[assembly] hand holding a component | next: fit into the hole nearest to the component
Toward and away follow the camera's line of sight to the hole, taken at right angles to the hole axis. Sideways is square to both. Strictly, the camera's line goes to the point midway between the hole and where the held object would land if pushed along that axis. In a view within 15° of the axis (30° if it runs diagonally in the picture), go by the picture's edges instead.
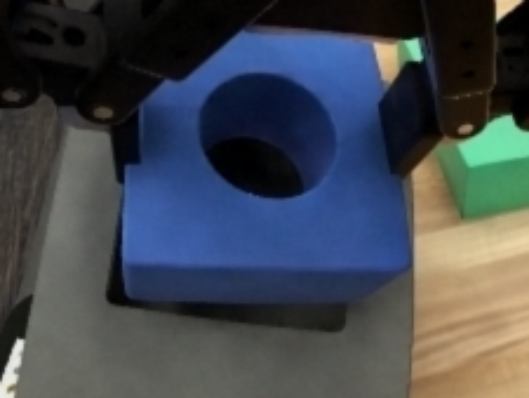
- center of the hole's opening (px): [239, 204]
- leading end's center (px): [245, 189]
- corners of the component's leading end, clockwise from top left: [134, 89], [340, 98], [364, 303], [124, 300]
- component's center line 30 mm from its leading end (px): [262, 146]
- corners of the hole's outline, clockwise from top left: [139, 89], [349, 119], [345, 334], [102, 303]
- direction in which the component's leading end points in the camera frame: [0.03, 0.39, 0.92]
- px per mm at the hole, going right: 3.0
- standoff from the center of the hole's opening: 2 mm
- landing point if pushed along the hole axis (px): [244, 192]
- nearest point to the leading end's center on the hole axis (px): [240, 202]
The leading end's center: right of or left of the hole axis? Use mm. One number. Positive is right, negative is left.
0
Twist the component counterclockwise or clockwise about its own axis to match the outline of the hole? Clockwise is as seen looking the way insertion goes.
clockwise
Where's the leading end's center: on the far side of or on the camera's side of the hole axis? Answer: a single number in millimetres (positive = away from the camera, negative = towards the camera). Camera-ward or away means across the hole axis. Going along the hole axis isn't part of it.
5
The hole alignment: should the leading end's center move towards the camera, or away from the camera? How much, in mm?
towards, 5 mm
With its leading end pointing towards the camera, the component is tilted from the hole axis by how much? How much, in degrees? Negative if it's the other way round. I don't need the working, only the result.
2
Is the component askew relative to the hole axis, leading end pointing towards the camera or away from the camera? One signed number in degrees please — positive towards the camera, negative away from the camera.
2
